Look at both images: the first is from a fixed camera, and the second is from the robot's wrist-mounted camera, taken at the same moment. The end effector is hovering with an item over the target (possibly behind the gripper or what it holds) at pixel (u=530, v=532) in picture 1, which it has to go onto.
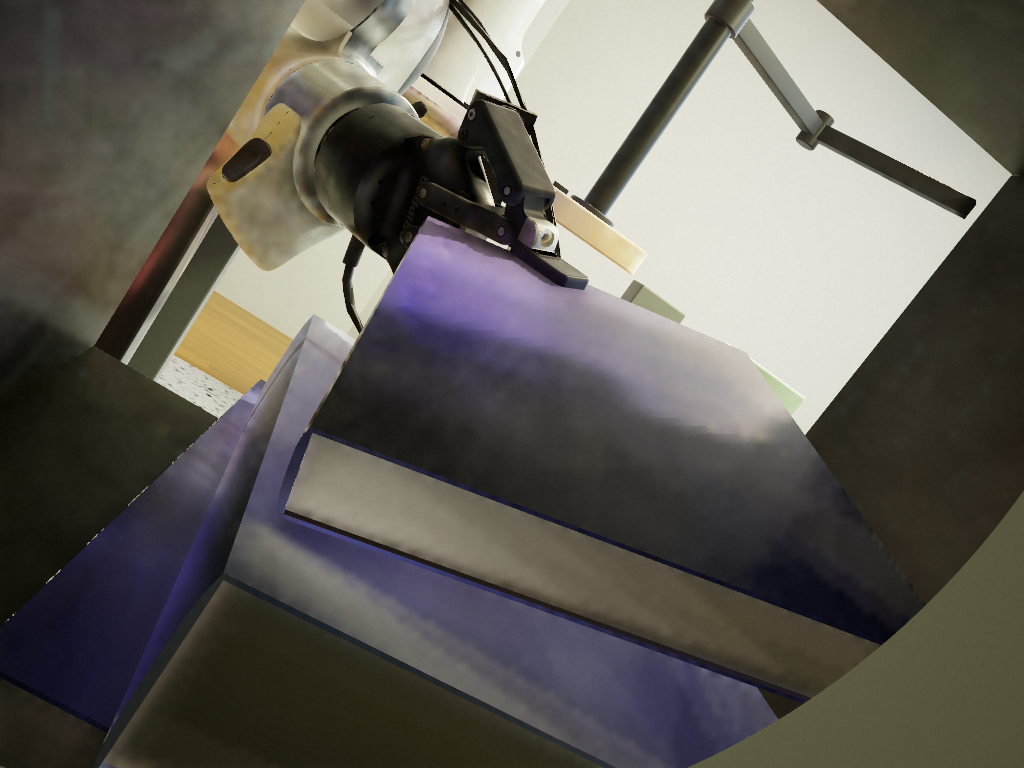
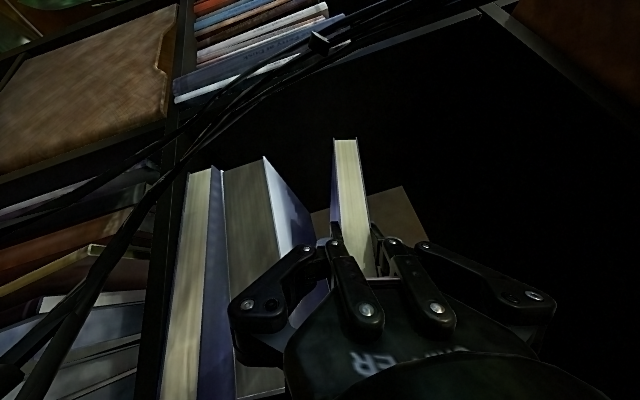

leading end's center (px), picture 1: (584, 428)
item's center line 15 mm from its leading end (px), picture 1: (602, 393)
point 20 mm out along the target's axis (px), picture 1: (563, 489)
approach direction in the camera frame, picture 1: [-0.57, 0.80, 0.16]
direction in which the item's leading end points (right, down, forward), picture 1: [-0.39, 0.85, 0.35]
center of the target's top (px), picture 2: (308, 254)
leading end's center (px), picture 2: (334, 246)
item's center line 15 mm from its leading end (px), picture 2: (345, 245)
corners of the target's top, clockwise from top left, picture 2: (262, 154), (310, 213), (335, 313), (303, 386)
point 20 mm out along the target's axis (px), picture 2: (321, 250)
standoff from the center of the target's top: 40.0 mm
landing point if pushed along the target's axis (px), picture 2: (306, 254)
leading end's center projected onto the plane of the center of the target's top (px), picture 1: (522, 512)

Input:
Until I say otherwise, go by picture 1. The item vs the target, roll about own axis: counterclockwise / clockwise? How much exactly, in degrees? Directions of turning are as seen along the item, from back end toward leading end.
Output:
6° clockwise

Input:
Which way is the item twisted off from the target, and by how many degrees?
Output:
Clockwise, 6°

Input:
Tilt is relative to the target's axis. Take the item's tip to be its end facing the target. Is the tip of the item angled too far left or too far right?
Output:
Too far right

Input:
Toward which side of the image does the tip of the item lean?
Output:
Right

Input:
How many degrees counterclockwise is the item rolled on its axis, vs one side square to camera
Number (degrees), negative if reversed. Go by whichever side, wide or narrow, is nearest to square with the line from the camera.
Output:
14

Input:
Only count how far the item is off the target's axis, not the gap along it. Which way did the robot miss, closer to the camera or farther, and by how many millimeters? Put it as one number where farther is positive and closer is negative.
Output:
+14.6 mm

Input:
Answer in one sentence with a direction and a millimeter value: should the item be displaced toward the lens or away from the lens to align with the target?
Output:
It should be displaced 14.6 mm toward the lens.

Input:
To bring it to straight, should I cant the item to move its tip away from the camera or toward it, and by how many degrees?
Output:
Tip toward the camera, 13°

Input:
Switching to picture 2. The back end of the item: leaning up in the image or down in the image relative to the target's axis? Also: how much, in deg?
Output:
14° down
